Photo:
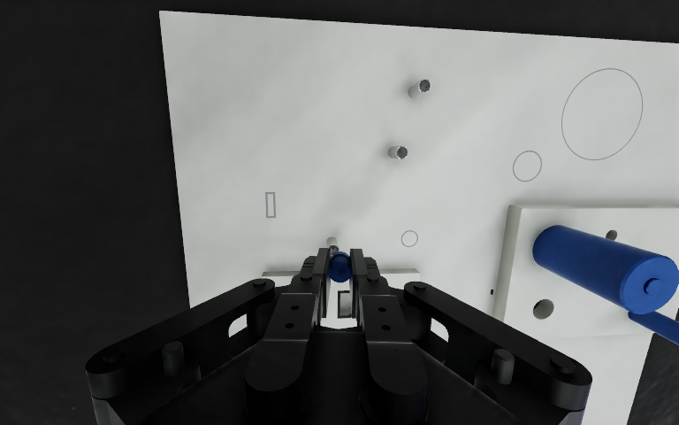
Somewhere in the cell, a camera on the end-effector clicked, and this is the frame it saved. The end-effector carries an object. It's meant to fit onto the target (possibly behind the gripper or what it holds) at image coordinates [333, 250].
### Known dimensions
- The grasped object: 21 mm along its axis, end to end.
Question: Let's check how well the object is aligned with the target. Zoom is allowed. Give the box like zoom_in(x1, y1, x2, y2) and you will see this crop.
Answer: zoom_in(290, 200, 390, 300)
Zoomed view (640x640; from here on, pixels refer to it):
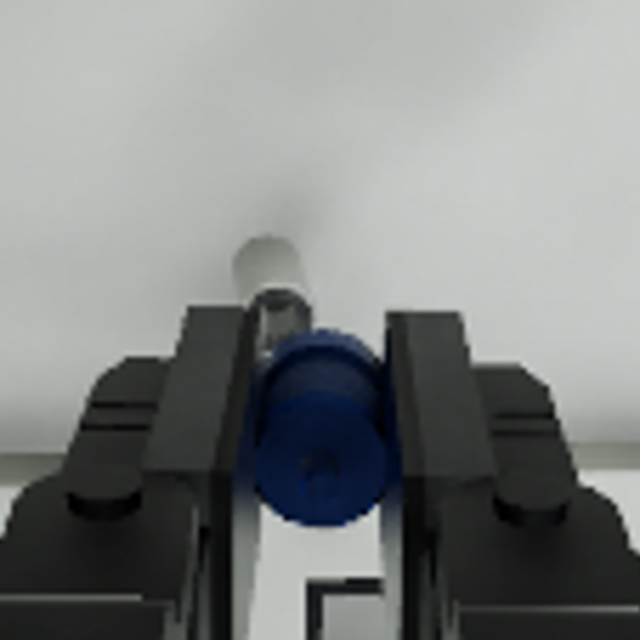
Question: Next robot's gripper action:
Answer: Tilt the object's tail end 6° right, pivoting on its leading end. Move the object 2.7 mm left and 0.9 mm closer to the camera. Then slide it straight on.
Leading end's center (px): (323, 390)
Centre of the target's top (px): (278, 319)
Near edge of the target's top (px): (270, 283)
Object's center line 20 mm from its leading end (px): (320, 485)
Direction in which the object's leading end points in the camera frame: [0.01, -0.22, 0.98]
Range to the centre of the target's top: 18.5 cm
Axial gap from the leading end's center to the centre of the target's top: 18.4 mm
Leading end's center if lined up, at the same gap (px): (293, 388)
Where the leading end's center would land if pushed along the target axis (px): (305, 321)
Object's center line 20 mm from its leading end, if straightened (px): (347, 483)
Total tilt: 6°
